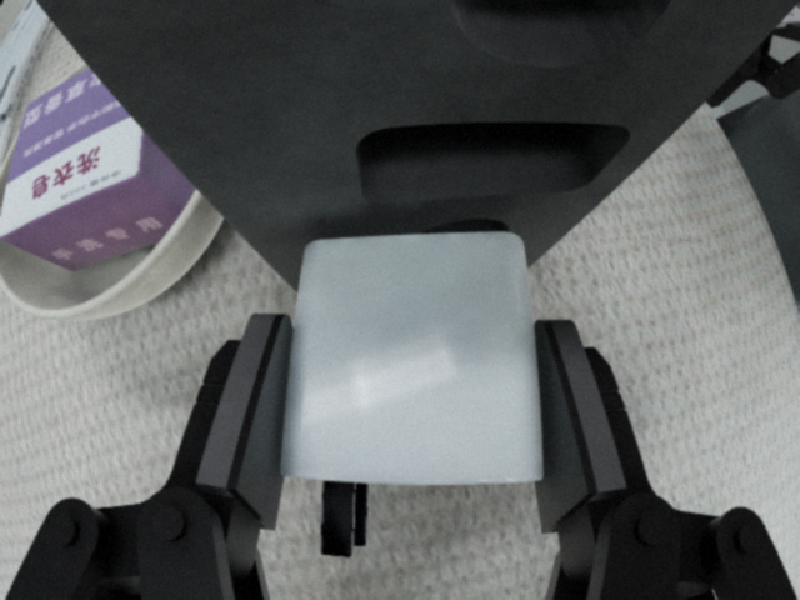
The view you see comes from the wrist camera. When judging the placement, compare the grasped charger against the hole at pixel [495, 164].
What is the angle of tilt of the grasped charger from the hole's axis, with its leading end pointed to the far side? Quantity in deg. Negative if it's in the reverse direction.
14
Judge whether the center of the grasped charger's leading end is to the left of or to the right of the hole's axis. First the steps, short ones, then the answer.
Leading end at (415, 263), hole at (495, 164)
Gap along the axis ≈ 9.4 mm
Pushed straight in, it lands at (410, 226)
Its miss has a component of 93.7 px left
Scale that way ≈ 4.7 px/mm
Offset = 93.7 / 4.7 = 19.9 mm
So: left
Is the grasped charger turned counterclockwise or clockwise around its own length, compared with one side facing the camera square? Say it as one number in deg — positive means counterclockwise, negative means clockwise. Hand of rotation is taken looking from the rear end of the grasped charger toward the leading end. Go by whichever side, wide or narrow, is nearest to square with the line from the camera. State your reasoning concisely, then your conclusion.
Across its leading end, its midline runs from (315, 267) to (518, 260)
Square to the camera, that would run from (313, 263) to (516, 265)
So it's rolled about 5° counterclockwise
So: 5
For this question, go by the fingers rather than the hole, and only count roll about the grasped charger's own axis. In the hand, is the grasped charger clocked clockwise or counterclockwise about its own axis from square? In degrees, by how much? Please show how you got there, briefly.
Across its leading end, its midline runs from (315, 267) to (518, 260)
Square in the fingers, that would run from (312, 261) to (516, 266)
So it's rolled about 7° counterclockwise
So: 7° counterclockwise
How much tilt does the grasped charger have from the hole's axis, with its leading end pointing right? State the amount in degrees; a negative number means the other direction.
5
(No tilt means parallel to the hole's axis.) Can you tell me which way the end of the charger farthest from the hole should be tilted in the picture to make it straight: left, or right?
Right
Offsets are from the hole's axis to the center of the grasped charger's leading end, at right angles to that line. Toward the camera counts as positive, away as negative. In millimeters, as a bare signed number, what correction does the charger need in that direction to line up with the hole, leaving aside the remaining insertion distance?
24.1
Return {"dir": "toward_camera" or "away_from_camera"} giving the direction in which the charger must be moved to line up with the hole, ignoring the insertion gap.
{"dir": "toward_camera"}
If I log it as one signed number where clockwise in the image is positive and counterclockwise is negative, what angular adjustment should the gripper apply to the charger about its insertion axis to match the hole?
7°
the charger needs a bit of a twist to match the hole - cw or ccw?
cw
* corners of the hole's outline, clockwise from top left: (352, 131), (641, 127), (582, 191), (363, 206)
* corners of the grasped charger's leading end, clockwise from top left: (297, 239), (526, 229), (511, 285), (329, 290)
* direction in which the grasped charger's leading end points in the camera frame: [0.02, -0.91, 0.41]
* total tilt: 15°
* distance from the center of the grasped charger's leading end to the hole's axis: 31.3 mm
